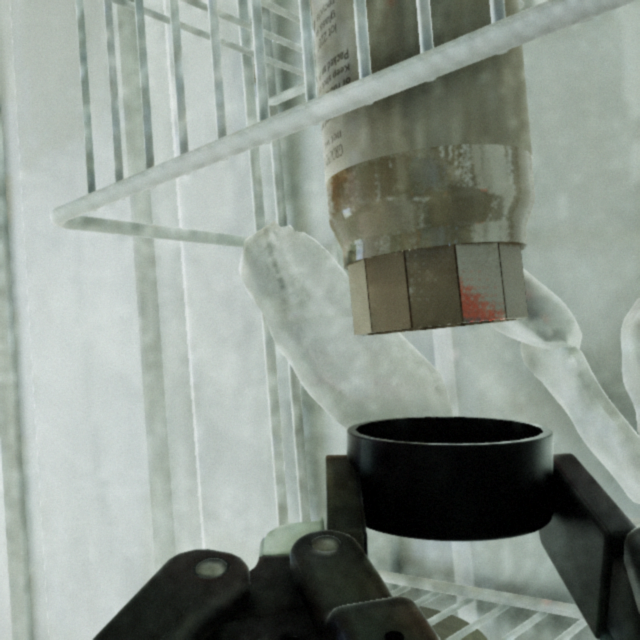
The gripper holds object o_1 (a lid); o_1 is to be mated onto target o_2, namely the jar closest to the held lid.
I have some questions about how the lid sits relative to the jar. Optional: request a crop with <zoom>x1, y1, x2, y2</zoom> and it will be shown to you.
<zoom>270, 190, 640, 560</zoom>
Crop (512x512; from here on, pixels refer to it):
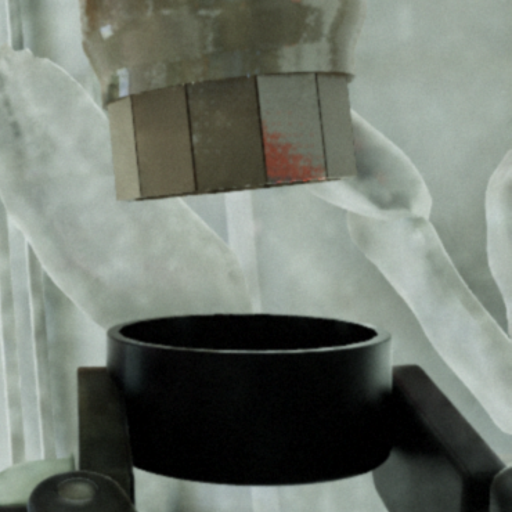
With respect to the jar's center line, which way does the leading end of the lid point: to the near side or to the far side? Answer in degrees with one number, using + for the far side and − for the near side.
-1
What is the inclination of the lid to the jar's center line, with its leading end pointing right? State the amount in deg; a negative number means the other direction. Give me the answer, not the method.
+5
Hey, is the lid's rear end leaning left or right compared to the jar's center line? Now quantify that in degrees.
Left, 5 degrees
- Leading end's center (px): (245, 330)
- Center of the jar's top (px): (235, 190)
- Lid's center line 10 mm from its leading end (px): (246, 392)
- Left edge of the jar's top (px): (117, 201)
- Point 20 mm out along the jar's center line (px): (248, 312)
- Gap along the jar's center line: 22.5 mm
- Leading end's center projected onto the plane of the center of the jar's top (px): (231, 190)
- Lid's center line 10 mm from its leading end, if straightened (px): (251, 392)
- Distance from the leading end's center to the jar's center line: 3.0 mm
